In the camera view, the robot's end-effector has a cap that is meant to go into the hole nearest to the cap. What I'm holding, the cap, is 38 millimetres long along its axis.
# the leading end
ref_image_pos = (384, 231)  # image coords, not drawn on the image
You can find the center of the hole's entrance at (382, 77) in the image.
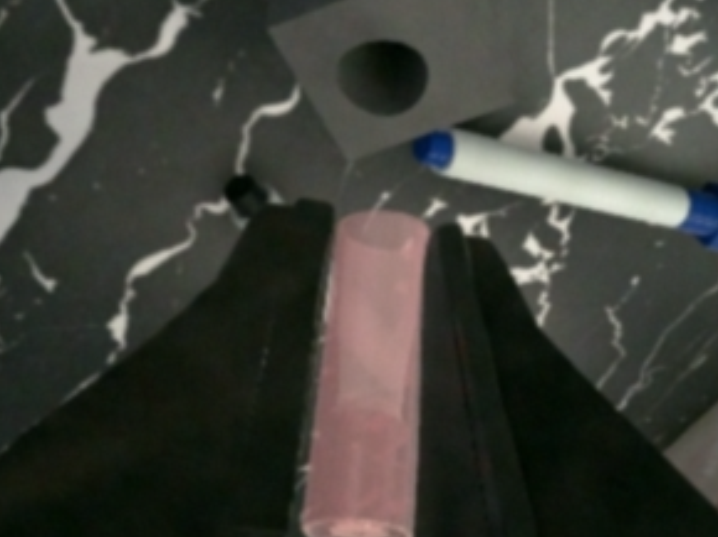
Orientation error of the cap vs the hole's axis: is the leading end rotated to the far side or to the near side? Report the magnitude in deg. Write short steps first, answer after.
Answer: Leading end at (384, 231)
30 mm back along its center line: (364, 462)
If it were straight, that would be at (373, 412)
The difference has a component of 65.5 px to the far side
At about 5.92 px/mm, that's 65.5 / 5.92 = 11.1 mm
Its rear end leans asin(11.1 / 30) = 22° that way, so its leading end points to the near side
Answer: near side, 22°

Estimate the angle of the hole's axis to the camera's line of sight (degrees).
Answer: 35°

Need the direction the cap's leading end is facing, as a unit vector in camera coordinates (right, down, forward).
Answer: [0.08, -0.84, 0.54]

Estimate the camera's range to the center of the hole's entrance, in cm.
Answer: 20.5 cm

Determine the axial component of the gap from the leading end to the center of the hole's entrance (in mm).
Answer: 33.5 mm

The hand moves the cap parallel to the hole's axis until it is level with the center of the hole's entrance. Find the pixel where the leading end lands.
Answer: (394, 79)

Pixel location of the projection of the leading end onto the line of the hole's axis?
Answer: (371, 229)
